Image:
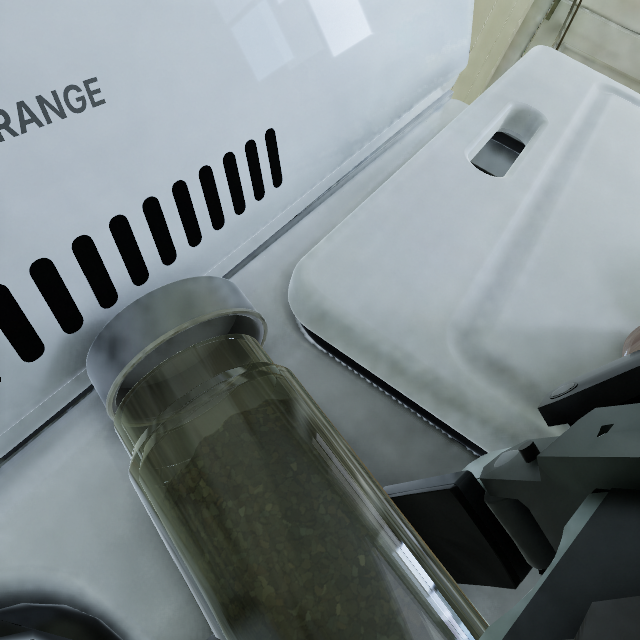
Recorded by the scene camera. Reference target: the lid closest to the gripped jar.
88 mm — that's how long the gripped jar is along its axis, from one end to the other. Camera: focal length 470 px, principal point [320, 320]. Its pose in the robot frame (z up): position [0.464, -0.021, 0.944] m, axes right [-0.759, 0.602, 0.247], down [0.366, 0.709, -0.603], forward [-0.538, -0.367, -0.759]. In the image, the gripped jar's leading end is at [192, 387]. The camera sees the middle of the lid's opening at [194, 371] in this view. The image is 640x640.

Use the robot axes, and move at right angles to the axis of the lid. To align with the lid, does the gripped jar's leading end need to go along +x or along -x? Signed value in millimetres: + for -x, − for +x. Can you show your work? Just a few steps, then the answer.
Move right ≈ 2.6 mm, along [-0.95, 0.00, 0.30]
Move farther from the camera ≈ 1.3 mm, along [-0.30, -0.01, -0.95]
x: 2.6 × -0.95 + 1.3 × -0.3 = -2.9 mm
Final answer: 2.9

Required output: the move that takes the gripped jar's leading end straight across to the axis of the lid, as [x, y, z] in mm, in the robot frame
[-2.9, 0.0, -0.4]

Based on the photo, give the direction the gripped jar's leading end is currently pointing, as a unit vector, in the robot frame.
[0.00, -1.00, -0.01]

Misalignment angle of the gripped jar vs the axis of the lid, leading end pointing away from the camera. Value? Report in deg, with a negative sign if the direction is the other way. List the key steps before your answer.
If it were straight, the gripped jar would be seen about 66° from end-on
It's seen about 65° from end-on
Its rear end leans 66 - 65 = 1° closer to the camera, so its leading end points farther from the camera
Final answer: 1

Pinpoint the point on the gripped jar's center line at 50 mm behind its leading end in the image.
[308, 563]

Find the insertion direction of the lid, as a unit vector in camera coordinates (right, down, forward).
[-0.60, -0.71, 0.36]

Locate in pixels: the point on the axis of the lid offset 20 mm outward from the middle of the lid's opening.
[235, 432]

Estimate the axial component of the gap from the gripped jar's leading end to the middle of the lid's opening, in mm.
4.1 mm

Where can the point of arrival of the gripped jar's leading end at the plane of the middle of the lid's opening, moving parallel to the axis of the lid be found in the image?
[184, 375]

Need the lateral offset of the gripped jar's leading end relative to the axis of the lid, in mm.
2.9 mm
